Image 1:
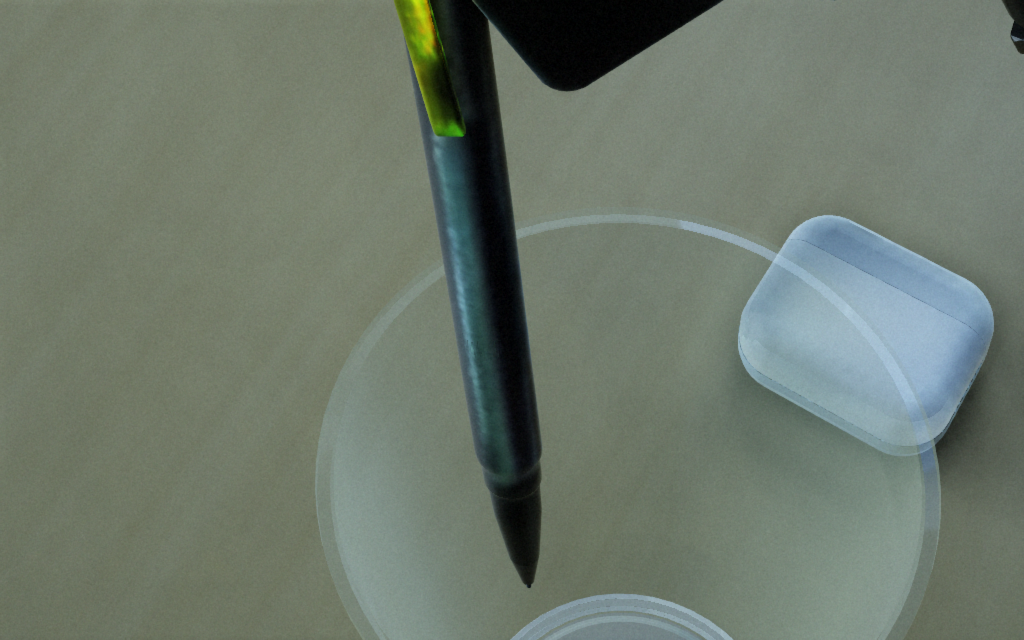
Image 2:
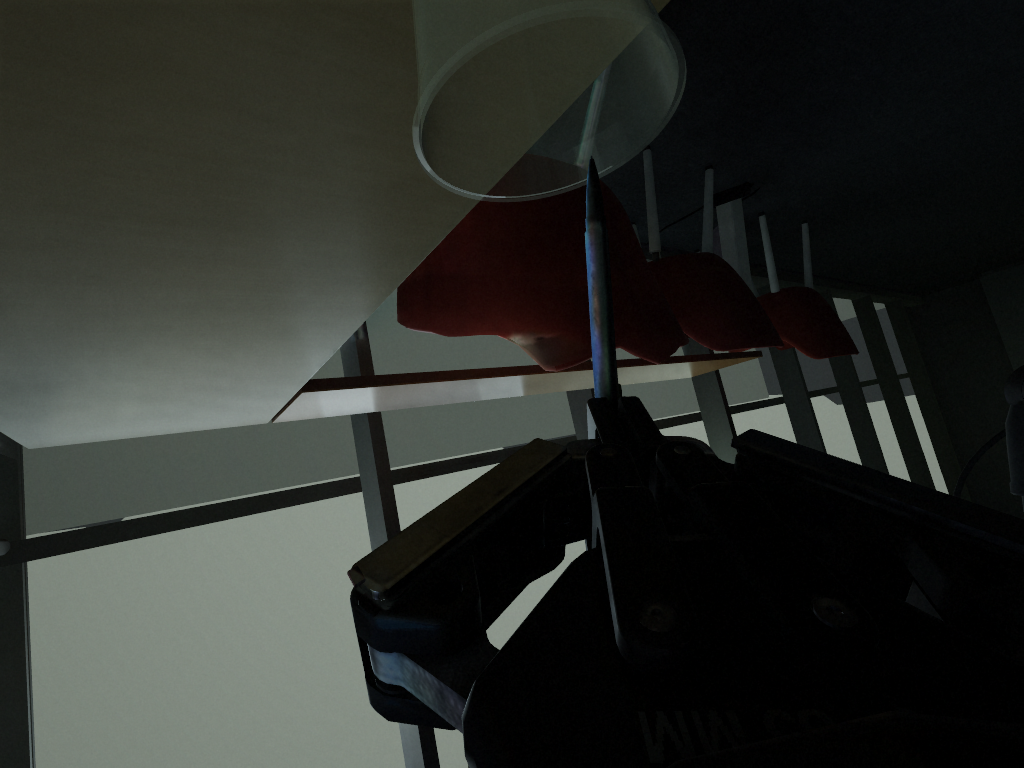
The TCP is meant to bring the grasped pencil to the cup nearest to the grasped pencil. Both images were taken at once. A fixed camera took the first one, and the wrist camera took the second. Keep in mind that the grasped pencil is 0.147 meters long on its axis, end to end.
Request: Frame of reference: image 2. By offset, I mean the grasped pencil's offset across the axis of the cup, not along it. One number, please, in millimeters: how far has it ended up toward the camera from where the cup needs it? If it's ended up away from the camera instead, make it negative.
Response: -21.3 mm

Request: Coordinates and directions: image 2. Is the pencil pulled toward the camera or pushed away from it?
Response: pushed

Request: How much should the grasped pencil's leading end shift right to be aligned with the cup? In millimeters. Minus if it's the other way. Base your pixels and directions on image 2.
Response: -12.9

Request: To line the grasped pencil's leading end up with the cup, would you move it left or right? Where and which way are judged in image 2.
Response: Left
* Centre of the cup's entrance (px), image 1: (625, 465)
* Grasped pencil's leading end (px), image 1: (529, 586)
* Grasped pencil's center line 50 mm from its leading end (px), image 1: (490, 353)
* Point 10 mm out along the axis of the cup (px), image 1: (626, 431)
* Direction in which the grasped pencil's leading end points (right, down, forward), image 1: [0.10, 0.67, 0.73]
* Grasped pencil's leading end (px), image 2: (591, 156)
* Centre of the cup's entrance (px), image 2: (548, 129)
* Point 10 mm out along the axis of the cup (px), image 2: (554, 154)
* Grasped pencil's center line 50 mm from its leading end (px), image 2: (598, 280)
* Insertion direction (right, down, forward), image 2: [-0.20, -0.97, 0.15]
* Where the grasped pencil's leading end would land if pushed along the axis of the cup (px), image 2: (590, 150)
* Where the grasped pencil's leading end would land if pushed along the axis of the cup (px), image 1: (529, 593)

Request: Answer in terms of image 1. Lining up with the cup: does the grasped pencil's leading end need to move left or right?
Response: Right
